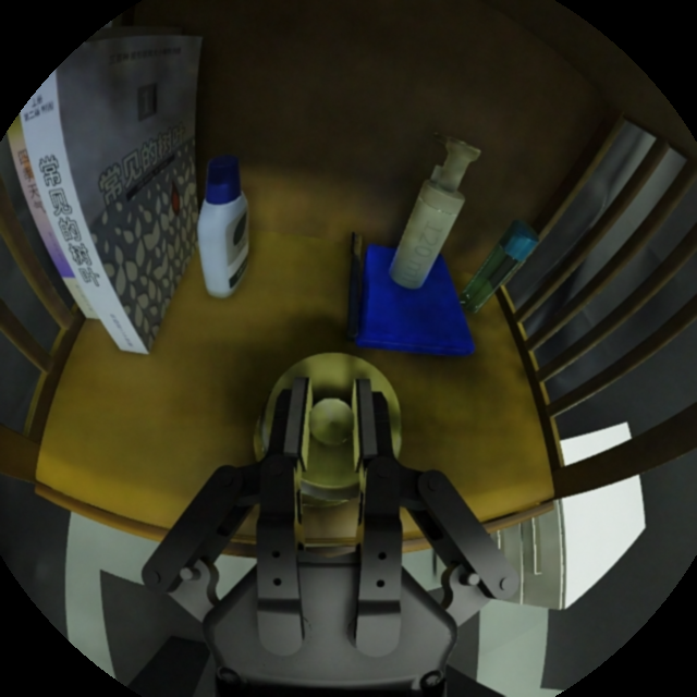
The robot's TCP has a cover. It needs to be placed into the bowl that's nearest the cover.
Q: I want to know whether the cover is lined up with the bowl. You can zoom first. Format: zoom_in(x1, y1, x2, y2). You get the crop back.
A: zoom_in(200, 280, 470, 550)
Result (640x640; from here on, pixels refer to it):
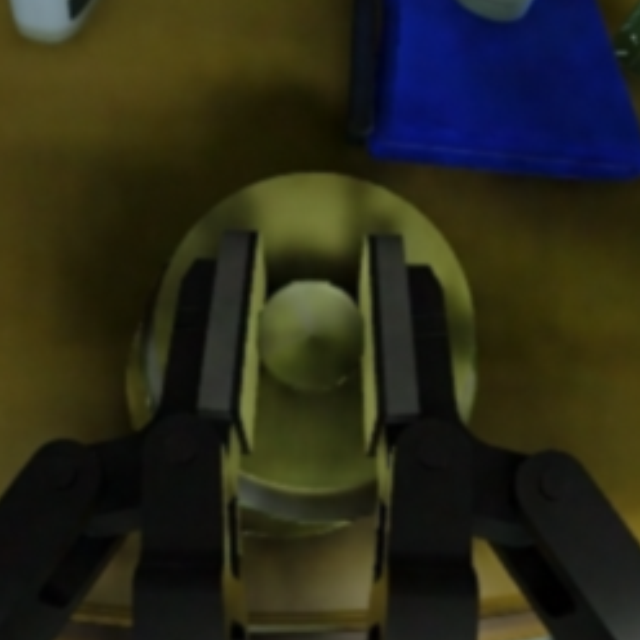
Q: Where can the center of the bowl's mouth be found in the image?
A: (313,348)
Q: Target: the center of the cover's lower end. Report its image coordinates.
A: (313,331)
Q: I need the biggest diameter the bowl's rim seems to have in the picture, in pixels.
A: 322
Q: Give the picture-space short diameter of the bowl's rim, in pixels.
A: 297
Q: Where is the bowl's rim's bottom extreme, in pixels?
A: (310,511)
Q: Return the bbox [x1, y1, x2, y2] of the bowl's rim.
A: [150, 205, 462, 509]
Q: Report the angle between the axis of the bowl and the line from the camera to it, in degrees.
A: 20
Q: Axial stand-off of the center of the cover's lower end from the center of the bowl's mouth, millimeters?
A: 18.2 mm
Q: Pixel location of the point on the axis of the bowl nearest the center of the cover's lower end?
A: (328,327)
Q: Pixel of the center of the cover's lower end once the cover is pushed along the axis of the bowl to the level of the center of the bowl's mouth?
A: (299,352)
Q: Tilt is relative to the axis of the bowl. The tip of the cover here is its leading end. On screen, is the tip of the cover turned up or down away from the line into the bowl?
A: up
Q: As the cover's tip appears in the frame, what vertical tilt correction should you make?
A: Tip tilted down
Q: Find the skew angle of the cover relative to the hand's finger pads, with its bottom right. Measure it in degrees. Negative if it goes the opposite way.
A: 1
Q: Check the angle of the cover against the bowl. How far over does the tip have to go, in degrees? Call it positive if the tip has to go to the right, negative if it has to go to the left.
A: -12°
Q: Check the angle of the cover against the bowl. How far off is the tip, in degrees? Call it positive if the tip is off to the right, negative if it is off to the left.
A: +12°
